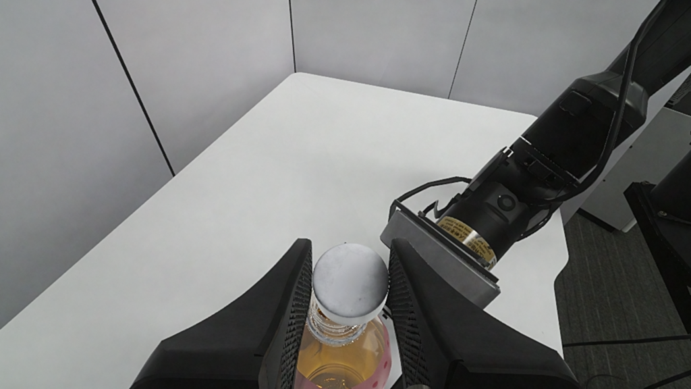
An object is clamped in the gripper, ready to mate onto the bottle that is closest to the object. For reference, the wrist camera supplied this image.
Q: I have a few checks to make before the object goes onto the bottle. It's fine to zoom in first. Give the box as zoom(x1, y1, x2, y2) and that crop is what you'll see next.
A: zoom(270, 200, 420, 350)
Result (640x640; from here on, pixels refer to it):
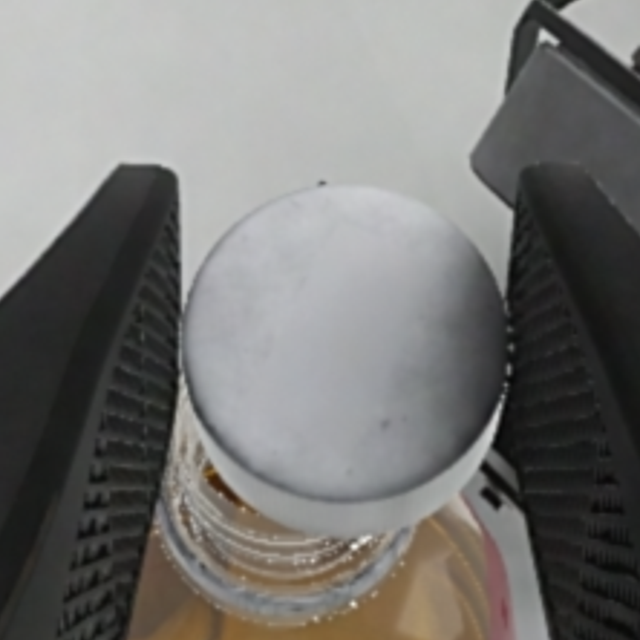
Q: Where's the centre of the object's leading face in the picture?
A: [345, 377]
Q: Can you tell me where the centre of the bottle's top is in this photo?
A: [287, 417]
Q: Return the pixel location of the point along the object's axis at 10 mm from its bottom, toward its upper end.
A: [344, 337]
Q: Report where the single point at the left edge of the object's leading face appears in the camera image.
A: [191, 370]
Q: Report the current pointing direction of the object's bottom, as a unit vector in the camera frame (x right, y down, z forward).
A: [0.02, 0.60, 0.80]
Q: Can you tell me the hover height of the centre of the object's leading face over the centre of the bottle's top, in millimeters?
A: 12.2
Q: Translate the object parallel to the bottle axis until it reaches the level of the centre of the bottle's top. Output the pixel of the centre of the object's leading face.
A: [340, 436]
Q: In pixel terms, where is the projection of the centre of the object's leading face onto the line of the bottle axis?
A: [288, 357]
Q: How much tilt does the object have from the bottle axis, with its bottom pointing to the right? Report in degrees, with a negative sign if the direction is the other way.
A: 2.7
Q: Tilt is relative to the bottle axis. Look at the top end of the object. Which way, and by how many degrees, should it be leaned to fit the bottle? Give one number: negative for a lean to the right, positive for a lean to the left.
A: -2.7°
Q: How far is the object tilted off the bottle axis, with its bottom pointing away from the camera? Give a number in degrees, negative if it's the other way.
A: 9.2
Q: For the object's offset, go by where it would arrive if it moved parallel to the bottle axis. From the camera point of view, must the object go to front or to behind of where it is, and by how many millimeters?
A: To behind, 1.8 mm
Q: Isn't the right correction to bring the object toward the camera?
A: No
